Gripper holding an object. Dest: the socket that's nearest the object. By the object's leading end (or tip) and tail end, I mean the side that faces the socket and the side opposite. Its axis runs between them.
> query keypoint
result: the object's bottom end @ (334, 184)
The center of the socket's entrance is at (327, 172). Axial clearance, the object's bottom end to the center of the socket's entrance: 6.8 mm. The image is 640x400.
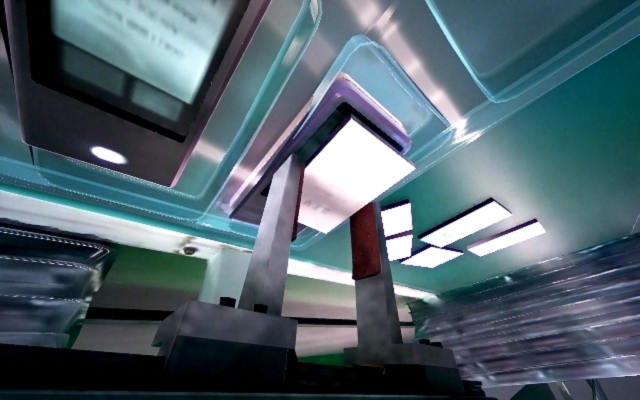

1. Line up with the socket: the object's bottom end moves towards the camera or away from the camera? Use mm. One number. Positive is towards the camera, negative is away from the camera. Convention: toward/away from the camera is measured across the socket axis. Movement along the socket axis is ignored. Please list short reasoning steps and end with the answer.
Leading end at (334, 184), socket at (327, 172)
Gap along the axis ≈ 6.8 mm
Pushed straight in, it lands at (332, 174)
Its miss has a component of 3.4 px away from the camera
Scale that way ≈ 1.27 px/mm
Offset = 3.4 / 1.27 = 2.7 mm
Answer: +2.7
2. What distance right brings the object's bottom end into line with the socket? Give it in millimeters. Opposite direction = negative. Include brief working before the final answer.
Leading end at (334, 184), socket at (327, 172)
Gap along the axis ≈ 6.8 mm
Pushed straight in, it lands at (332, 174)
Its miss has a component of 4.8 px right
Scale that way ≈ 1.87 px/mm
Offset = 4.8 / 1.87 = 2.6 mm
Answer: -2.6
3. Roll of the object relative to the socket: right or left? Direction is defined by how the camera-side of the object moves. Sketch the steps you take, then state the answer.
Across its leading end, its midline runs from (302, 165) to (362, 200)
Matched to the socket, that would run from (302, 164) to (362, 200)
So it's rolled about 2° left
Answer: Left
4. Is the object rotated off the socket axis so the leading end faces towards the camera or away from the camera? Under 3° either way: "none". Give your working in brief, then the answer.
If it were straight, the object would be seen about 50° from end-on
It's seen about 44° from end-on
Its tail end leans 50 - 44 = 6° towards the camera, so its leading end points away from the camera
Answer: Away
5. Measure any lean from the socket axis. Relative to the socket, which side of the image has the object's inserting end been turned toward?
Right
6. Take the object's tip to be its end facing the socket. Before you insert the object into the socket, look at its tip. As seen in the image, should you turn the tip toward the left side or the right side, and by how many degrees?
The left side, 5 degrees
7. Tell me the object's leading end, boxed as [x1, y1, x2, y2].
[268, 112, 413, 228]
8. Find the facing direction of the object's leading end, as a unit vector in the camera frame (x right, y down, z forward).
[-0.03, -0.74, 0.67]
